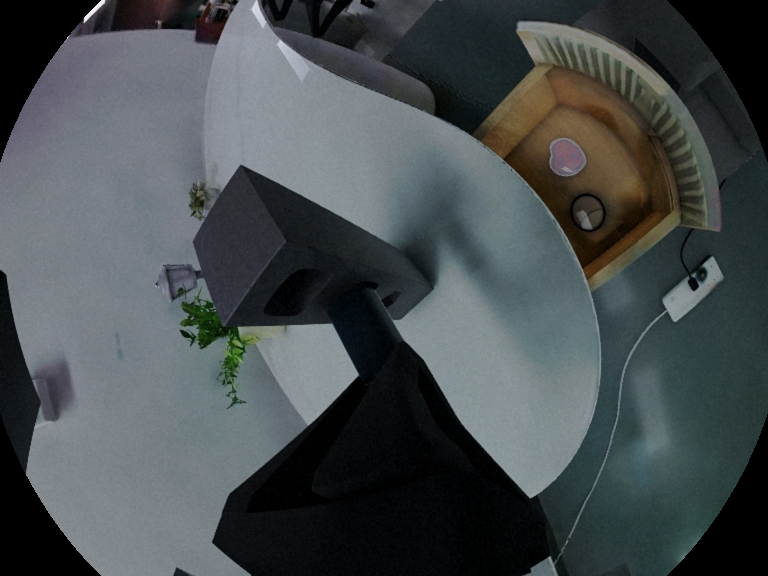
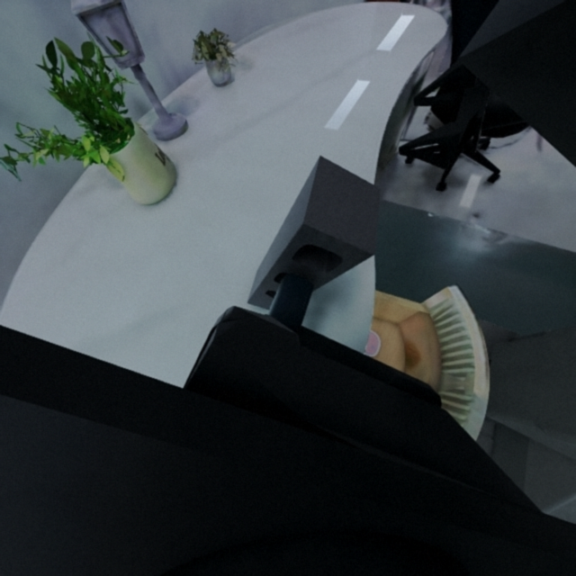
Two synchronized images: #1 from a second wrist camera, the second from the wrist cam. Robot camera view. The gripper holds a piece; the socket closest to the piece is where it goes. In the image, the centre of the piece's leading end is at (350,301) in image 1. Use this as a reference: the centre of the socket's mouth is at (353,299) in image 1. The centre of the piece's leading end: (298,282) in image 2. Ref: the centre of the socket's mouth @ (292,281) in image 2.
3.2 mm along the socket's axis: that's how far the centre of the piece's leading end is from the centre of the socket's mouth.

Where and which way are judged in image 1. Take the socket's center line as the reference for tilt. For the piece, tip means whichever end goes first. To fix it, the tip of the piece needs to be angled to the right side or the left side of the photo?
It needs to be angled to the left side.

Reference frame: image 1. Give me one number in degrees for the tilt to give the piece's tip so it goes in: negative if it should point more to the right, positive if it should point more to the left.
+8°

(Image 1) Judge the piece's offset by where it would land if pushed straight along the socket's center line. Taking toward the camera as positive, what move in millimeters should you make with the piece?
-9 mm

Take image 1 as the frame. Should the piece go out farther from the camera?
Yes

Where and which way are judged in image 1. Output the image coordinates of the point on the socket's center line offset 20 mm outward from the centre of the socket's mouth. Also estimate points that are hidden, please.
(377,331)

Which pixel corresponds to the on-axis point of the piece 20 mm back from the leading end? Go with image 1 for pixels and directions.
(371,339)

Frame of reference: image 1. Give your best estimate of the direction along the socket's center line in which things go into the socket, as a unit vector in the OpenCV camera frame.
[-0.59, -0.73, 0.33]

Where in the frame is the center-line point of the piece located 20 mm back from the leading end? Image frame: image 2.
(288,308)

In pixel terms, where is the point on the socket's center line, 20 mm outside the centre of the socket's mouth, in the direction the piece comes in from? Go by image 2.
(285,307)

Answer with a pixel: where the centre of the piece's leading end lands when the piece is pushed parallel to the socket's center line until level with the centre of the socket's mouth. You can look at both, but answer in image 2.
(299,278)

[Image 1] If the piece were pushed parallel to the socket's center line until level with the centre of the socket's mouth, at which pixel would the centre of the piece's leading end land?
(346,295)

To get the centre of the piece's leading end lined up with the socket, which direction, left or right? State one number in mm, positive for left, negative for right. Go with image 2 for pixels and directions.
4

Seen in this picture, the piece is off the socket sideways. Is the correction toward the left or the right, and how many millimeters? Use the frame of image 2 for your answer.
Toward the left, 4 mm
